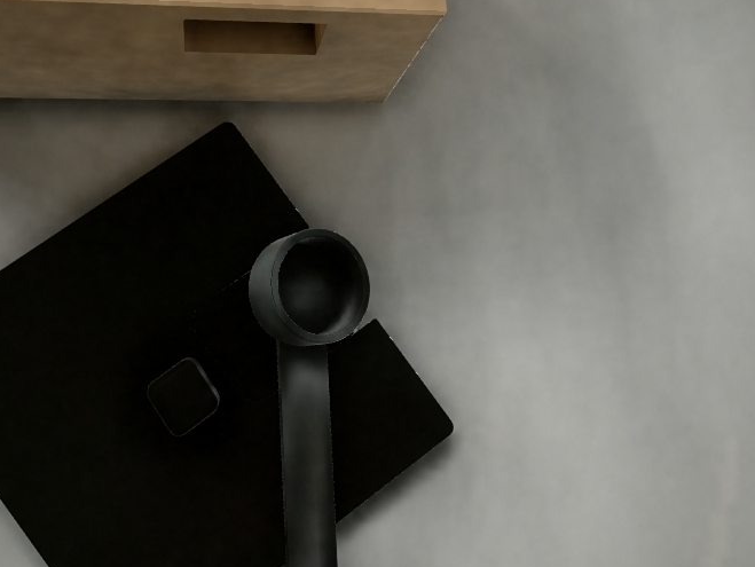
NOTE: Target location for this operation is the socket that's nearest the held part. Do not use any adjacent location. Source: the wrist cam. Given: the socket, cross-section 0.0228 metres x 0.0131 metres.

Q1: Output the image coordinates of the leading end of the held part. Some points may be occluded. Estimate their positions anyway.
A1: (306, 232)
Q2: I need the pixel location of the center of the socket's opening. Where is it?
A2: (253, 38)
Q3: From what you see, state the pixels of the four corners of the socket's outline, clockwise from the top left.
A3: (183, 19), (327, 23), (315, 55), (184, 51)
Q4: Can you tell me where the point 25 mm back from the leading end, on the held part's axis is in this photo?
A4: (315, 382)
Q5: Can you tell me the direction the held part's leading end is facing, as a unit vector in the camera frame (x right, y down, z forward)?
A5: [-0.06, -0.99, 0.10]
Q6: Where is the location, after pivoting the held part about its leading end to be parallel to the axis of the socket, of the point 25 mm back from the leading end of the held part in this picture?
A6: (314, 382)
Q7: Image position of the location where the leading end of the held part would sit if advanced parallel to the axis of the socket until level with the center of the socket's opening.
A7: (298, 47)
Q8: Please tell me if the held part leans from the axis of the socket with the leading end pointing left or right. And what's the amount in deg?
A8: 1° left
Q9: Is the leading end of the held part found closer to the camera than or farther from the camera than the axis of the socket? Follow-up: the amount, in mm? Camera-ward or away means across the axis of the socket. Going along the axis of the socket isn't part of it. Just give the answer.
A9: 4 mm farther
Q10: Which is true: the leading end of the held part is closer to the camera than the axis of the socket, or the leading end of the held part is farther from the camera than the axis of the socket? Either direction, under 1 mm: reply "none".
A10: Farther
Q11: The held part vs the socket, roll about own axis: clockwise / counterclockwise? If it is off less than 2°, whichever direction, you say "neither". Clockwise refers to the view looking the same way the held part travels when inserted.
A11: Clockwise
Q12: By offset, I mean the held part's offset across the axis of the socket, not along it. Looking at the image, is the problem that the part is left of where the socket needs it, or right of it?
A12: It's right of it.
